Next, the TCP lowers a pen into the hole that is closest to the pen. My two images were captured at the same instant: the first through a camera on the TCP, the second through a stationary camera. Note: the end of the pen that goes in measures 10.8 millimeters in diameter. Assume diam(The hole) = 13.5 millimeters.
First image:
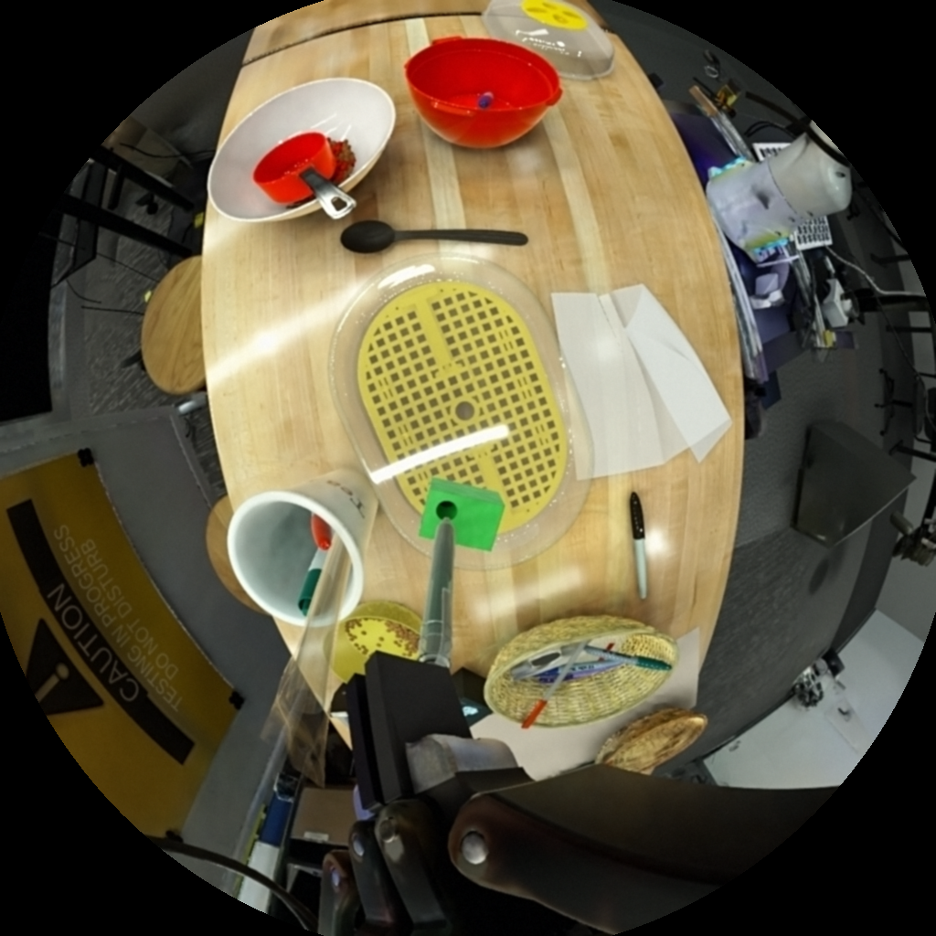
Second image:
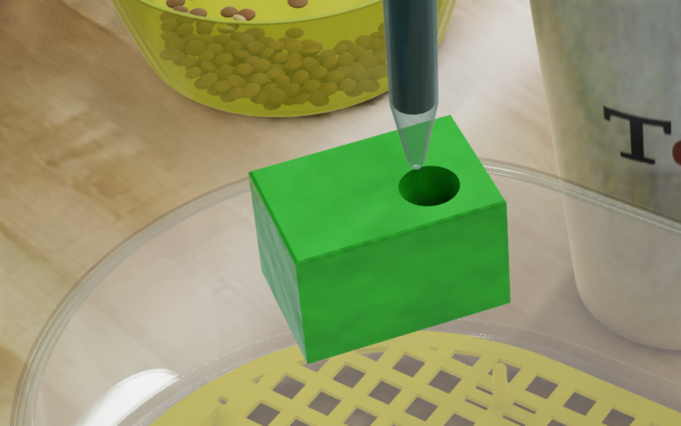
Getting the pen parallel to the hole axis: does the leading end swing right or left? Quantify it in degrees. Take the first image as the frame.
2° left

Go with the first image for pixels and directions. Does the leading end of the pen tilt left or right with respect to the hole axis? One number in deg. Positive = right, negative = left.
2

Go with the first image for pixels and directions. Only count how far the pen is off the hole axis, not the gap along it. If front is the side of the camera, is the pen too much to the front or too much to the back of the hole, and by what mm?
Too much to the back, 4.5 mm.

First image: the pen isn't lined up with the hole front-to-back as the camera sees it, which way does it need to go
forward, toward the camera

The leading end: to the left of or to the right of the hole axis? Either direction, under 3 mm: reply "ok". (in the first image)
ok

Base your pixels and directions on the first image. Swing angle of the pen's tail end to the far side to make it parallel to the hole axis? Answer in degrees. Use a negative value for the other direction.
0
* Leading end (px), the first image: [446, 519]
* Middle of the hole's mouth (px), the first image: [446, 510]
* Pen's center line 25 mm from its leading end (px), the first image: [445, 535]
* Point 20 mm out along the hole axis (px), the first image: [446, 523]
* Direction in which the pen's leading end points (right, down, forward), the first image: [-0.03, -0.22, 0.97]
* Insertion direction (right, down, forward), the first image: [-0.06, -0.22, 0.97]
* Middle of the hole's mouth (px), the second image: [429, 185]
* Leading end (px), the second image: [416, 166]
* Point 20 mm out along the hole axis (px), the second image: [424, 114]
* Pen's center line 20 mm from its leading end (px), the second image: [413, 94]
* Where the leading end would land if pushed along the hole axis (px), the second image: [417, 175]
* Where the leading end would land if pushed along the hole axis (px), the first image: [446, 517]

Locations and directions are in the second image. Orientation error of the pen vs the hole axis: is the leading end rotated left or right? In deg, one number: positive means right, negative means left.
-1
